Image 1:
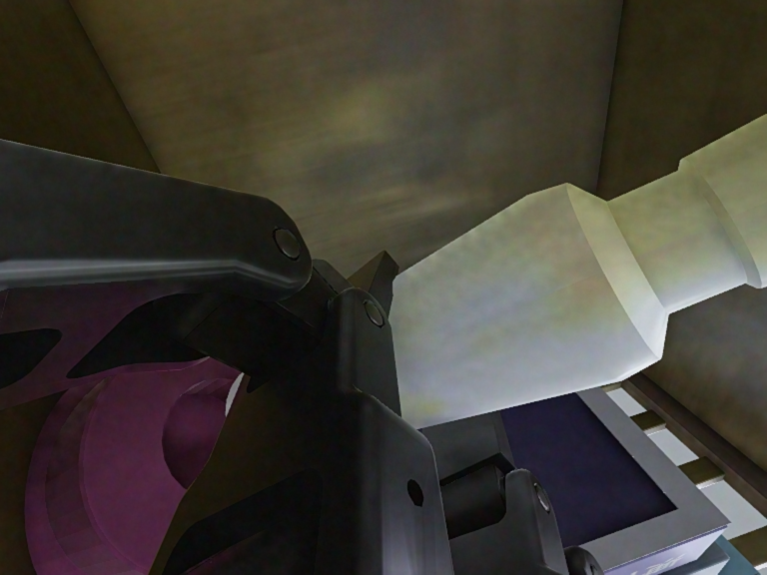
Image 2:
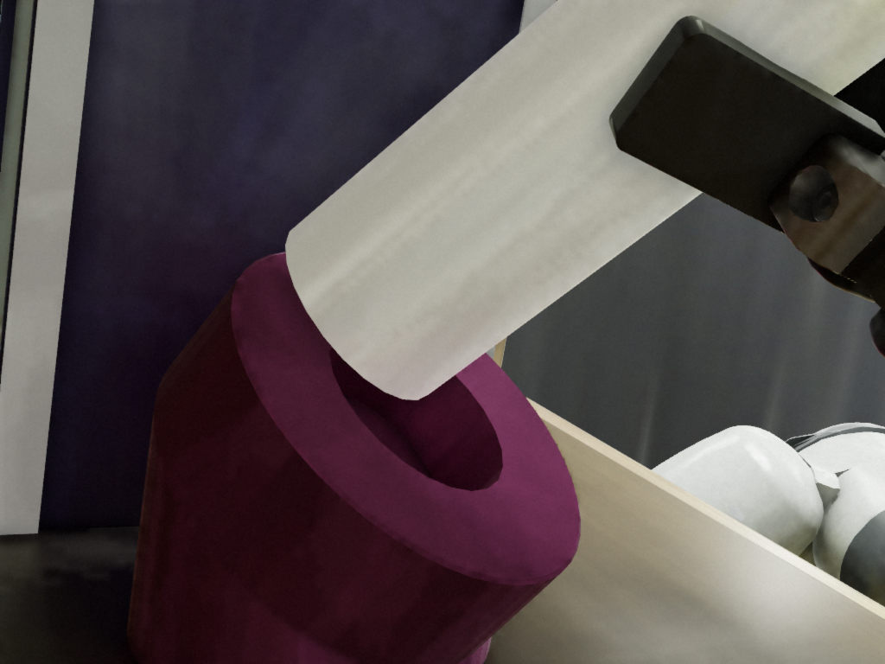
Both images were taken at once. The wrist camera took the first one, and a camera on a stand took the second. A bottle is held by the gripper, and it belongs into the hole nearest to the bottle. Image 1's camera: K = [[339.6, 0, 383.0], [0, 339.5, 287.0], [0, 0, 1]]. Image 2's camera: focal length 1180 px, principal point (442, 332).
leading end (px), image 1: (275, 408)
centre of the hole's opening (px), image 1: (224, 433)
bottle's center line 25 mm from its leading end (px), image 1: (309, 394)
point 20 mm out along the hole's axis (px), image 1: (257, 417)
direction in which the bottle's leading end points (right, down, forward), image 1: [-0.69, 0.42, 0.59]
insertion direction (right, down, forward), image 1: [-0.77, 0.46, 0.44]
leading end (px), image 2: (361, 310)
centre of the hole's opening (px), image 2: (418, 403)
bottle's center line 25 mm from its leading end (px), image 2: (457, 234)
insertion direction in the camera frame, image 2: [-0.61, 0.68, 0.40]
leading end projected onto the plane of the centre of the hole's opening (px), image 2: (342, 332)
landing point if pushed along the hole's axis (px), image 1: (266, 412)
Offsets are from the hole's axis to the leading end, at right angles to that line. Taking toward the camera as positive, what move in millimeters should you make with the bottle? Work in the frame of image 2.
1.1 mm
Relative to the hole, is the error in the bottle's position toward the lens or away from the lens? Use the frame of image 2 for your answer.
Away from the lens
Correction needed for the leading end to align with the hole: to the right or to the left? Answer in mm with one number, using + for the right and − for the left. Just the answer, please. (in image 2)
20.3
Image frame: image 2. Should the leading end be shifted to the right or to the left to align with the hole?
right
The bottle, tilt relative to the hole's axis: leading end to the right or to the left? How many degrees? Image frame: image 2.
left, 10°
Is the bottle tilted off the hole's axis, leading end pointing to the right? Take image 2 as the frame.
no
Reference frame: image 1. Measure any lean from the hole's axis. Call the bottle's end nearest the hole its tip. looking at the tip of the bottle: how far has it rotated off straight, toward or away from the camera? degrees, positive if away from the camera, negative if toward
+10°
